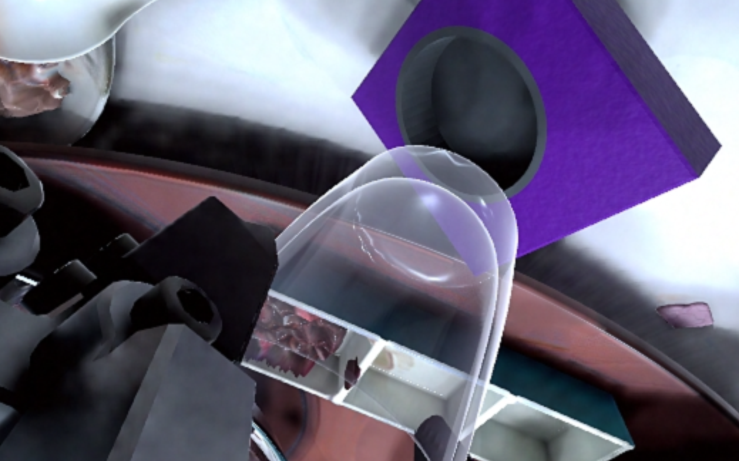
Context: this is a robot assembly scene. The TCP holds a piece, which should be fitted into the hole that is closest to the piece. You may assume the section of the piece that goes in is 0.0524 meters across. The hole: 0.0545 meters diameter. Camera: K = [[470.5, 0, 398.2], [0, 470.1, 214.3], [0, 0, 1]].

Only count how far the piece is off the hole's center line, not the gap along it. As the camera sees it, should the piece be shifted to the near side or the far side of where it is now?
the far side
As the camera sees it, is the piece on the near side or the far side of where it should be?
the near side
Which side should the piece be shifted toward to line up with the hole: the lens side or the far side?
the far side
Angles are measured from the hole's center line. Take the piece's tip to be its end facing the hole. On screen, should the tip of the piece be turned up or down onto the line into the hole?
down
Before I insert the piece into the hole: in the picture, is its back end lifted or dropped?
Dropped
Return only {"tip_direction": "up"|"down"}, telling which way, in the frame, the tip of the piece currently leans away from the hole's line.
{"tip_direction": "up"}
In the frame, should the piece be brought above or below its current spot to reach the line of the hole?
Above
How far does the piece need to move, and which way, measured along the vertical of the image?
21.6 mm toward the top
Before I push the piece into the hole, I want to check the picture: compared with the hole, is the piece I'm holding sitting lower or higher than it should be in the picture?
lower
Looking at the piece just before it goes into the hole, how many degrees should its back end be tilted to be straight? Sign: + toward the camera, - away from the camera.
-14°
